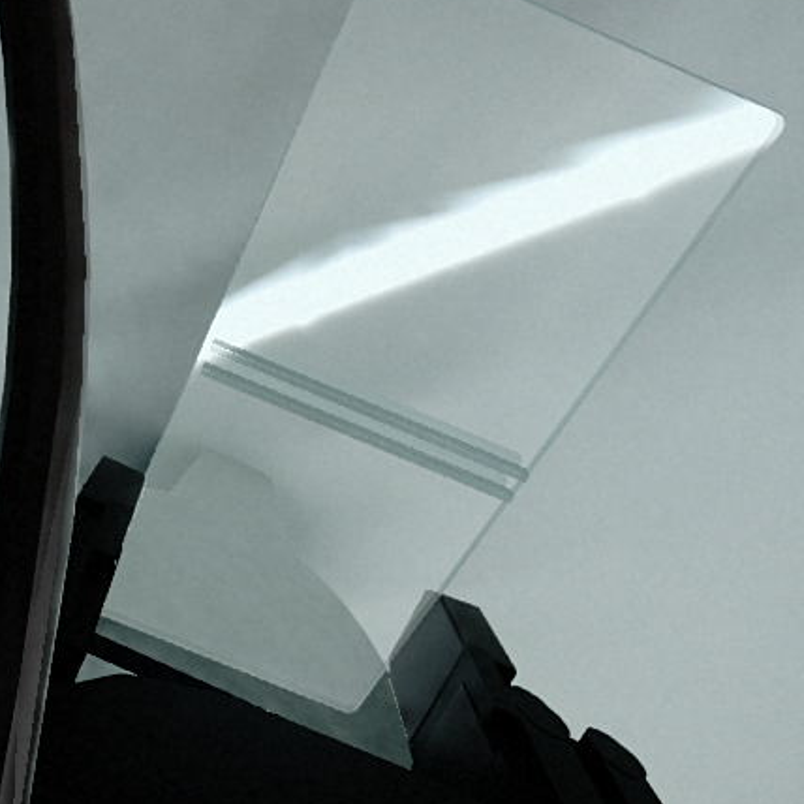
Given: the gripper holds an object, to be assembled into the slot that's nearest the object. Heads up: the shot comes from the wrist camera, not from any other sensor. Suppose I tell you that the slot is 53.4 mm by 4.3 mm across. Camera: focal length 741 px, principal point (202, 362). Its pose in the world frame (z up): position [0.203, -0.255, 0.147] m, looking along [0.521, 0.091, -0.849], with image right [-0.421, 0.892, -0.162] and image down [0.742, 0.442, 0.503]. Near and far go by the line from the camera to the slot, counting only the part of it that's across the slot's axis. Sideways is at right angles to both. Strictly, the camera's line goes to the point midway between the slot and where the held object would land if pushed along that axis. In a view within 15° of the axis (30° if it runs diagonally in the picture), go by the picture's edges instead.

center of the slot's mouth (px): (197, 690)
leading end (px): (221, 660)
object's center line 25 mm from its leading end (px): (278, 561)
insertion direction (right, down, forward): [-0.42, 0.74, 0.52]
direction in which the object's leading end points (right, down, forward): [-0.36, 0.82, 0.44]
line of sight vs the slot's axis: 39°
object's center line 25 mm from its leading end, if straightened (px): (288, 577)
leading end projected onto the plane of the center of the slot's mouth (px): (212, 671)
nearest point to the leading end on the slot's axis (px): (206, 679)
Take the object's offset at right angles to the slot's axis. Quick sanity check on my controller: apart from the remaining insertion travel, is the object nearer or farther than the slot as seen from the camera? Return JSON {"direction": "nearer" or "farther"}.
{"direction": "farther"}
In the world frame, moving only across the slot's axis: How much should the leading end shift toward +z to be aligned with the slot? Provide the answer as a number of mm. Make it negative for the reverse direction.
4.8
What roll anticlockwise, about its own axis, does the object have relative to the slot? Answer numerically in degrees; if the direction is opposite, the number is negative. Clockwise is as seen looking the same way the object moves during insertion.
-1
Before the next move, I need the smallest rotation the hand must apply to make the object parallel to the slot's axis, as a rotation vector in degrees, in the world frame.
[0, 6, -5]
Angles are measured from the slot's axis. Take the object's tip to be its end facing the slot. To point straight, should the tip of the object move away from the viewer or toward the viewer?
away
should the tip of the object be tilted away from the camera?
yes
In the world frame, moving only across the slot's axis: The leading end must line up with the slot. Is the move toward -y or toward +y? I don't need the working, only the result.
-y
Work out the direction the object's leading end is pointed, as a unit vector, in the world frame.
[0.99, 0.08, 0.10]
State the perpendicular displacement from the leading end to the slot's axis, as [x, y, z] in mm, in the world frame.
[0.0, -2.1, 4.8]
